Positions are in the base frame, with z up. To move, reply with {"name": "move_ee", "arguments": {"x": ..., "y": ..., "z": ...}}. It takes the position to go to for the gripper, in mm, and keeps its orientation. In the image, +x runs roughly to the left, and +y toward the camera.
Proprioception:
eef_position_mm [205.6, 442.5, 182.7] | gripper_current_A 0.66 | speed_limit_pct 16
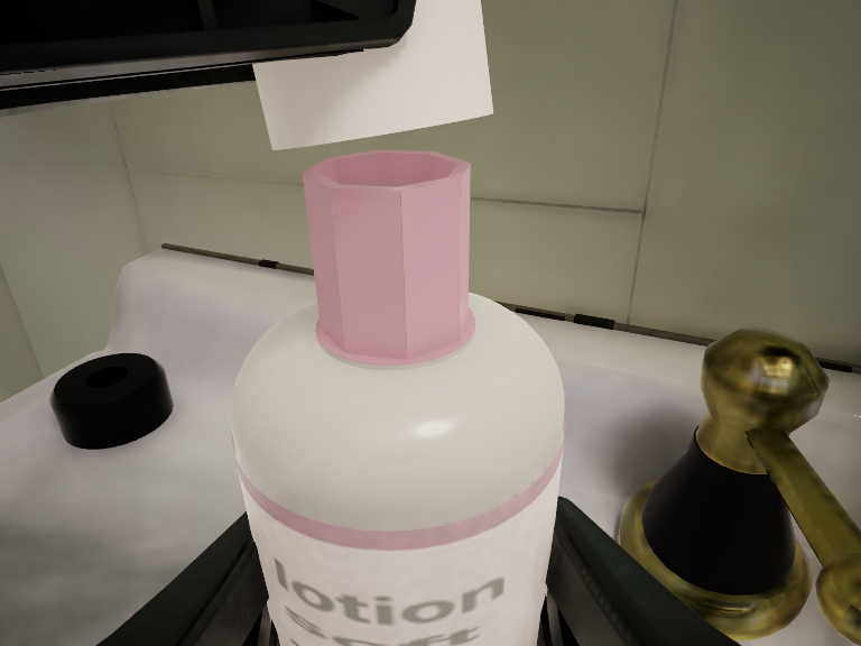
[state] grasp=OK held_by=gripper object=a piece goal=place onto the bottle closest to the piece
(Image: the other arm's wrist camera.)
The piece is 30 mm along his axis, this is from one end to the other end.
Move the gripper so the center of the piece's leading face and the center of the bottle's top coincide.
{"name": "move_ee", "arguments": {"x": 205.4, "y": 442.3, "z": 178.7}}

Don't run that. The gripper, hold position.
{"name": "move_ee", "arguments": {"x": 205.6, "y": 442.5, "z": 182.7}}
